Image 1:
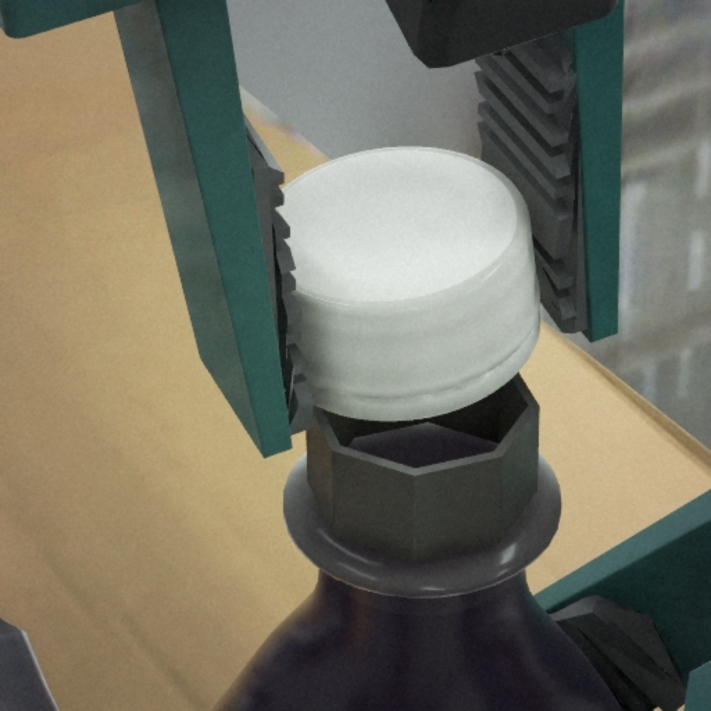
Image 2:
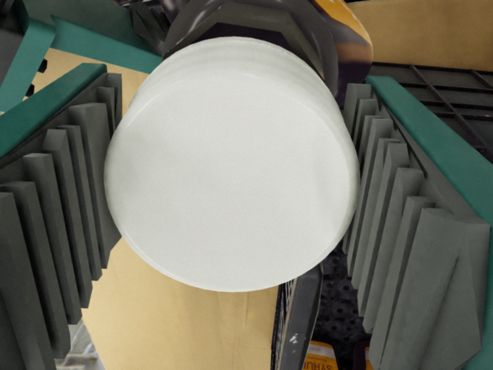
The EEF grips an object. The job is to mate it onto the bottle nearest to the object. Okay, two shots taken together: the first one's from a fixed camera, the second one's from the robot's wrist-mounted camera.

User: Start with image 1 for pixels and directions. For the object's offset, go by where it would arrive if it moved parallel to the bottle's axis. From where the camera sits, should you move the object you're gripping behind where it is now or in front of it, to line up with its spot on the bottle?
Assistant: In front

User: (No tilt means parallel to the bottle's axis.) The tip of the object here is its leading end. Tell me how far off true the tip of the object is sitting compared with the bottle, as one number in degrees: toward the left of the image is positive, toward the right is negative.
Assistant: -6.1°

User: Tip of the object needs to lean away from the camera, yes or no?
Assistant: No

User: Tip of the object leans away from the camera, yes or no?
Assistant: Yes

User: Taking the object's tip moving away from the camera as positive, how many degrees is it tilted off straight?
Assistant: 2.5°

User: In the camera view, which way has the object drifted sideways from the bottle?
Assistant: To the left

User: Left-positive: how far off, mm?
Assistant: 2.4 mm
